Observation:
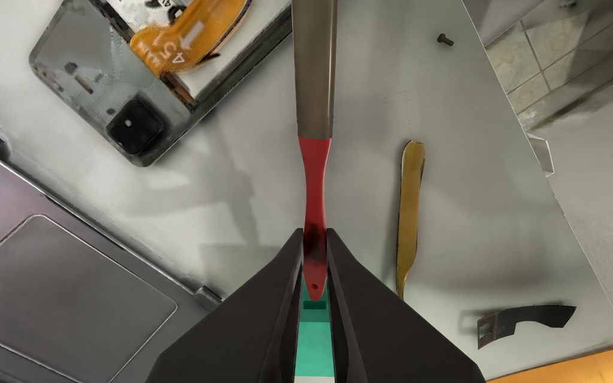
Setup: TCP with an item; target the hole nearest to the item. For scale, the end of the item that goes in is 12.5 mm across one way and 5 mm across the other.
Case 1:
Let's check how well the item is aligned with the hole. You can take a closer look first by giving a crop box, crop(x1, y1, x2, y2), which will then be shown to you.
crop(280, 220, 390, 330)
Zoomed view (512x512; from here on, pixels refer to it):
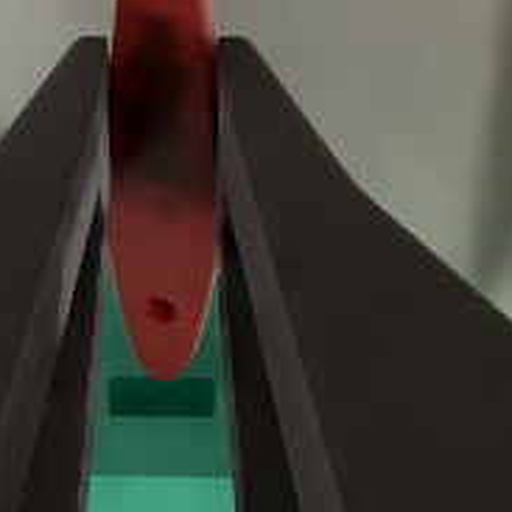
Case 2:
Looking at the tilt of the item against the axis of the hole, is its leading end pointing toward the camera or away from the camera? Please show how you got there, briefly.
Leading end at [165, 365]
50 mm back along its center line: [163, 62]
If it were straight, that would be at [167, 16]
The difference has a component of 41.1 px toward the camera
At about 5.72 px/mm, that's 41.1 / 5.72 = 7.2 mm
Its back end leans asin(7.2 / 50) = 8° that way, so its leading end points away from the camera
Answer: away
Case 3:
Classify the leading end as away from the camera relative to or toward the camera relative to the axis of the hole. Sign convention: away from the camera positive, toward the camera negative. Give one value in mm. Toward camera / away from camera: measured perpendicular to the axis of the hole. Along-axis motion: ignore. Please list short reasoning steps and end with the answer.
Leading end at [165, 365], hole at [161, 396]
Gap along the axis ≈ 2.6 mm
Pushed straight in, it lands at [164, 380]
Its miss has a component of 15.6 px away from the camera
Scale that way ≈ 7.01 px/mm
Offset = 15.6 / 7.01 = 2.2 mm
Answer: 2.2
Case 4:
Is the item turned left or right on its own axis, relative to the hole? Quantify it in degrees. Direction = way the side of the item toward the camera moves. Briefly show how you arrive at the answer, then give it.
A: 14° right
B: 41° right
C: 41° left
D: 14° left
Across its leading end, its midline runs from [148, 361] to [181, 369]
Matched to the hole, that would run from [147, 365] to [182, 365]
So it's rolled about 14° left
Answer: D
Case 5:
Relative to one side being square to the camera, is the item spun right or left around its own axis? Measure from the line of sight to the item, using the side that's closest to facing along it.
left
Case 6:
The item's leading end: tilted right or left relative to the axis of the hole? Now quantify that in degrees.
0°
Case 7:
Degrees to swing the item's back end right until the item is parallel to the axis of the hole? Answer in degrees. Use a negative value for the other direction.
0
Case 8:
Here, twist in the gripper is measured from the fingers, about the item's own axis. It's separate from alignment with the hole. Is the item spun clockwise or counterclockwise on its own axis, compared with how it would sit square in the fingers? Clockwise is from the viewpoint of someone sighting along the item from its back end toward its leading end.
clockwise
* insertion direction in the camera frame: [0.01, 0.90, 0.43]
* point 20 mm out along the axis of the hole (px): [161, 272]
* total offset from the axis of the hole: 2.3 mm
